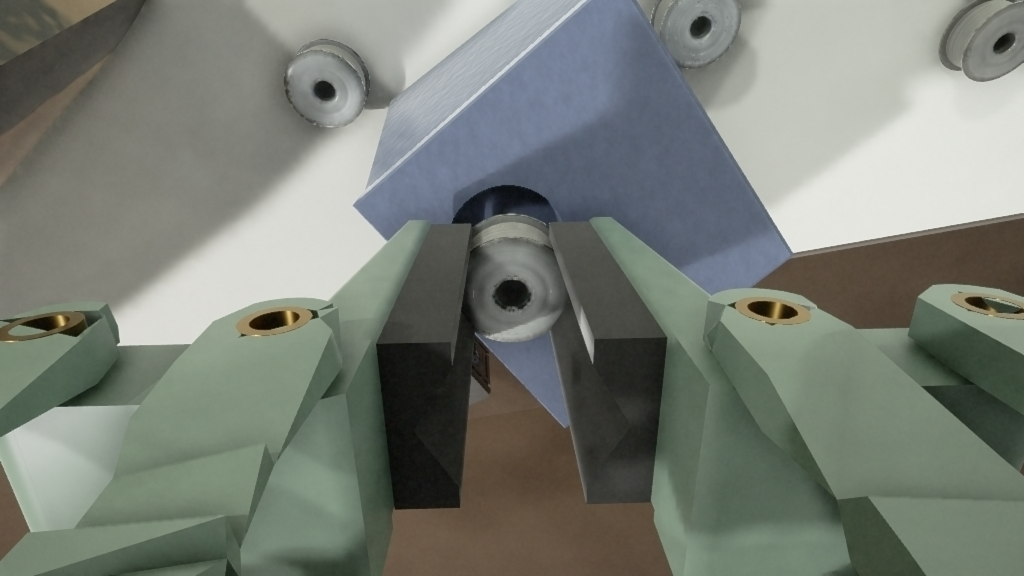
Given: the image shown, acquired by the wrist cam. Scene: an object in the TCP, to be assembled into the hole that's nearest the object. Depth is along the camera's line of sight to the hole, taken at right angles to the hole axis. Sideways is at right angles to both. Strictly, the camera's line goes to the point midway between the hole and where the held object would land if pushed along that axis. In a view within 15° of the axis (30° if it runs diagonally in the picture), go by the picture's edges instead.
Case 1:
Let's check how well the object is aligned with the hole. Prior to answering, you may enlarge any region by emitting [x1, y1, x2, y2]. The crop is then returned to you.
[400, 140, 620, 360]
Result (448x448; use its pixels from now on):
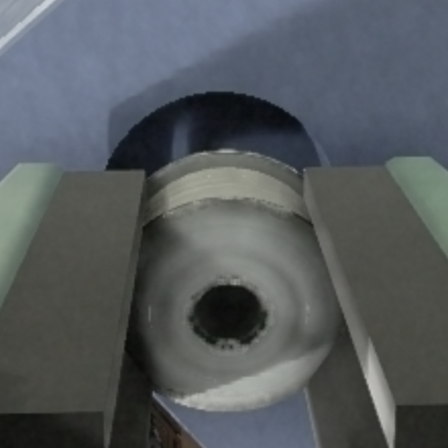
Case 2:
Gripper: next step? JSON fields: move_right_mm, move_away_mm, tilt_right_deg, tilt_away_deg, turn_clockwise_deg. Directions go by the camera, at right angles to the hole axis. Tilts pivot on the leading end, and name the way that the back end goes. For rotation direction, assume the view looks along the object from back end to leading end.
{"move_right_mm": 0.8, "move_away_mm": -1.7, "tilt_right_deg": 9, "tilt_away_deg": -8, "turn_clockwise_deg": 0}
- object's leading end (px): [226, 252]
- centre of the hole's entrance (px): [218, 214]
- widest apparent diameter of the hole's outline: 243 px
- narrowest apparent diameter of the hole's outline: 233 px
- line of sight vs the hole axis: 16.2°
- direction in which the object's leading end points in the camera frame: [-0.02, -0.51, 0.86]
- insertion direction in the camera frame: [-0.12, -0.33, 0.94]
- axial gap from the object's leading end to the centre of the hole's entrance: 7.1 mm
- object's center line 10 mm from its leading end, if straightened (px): [239, 284]
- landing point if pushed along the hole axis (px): [217, 232]
